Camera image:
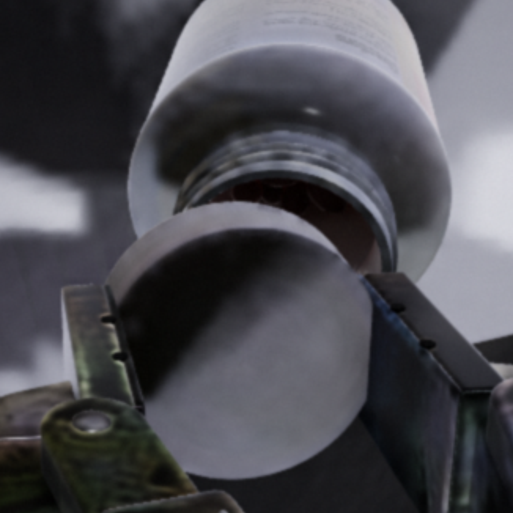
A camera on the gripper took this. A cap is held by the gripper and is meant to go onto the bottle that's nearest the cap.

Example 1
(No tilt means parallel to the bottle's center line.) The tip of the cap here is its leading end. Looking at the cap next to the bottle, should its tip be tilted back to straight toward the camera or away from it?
Its tip should be tilted back toward the camera.
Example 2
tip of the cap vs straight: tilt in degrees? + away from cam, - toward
+8.0°
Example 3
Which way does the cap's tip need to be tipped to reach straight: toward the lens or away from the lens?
Toward the lens, by 8.0°.
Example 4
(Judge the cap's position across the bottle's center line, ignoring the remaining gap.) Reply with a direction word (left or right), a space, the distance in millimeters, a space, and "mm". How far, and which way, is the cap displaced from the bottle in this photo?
left 6.9 mm
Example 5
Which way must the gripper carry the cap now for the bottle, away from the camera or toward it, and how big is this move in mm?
Toward the camera, 4.1 mm.
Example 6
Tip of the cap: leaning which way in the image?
Left
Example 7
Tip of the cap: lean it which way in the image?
Right
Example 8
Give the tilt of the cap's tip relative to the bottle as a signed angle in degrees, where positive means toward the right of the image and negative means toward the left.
-16.2°
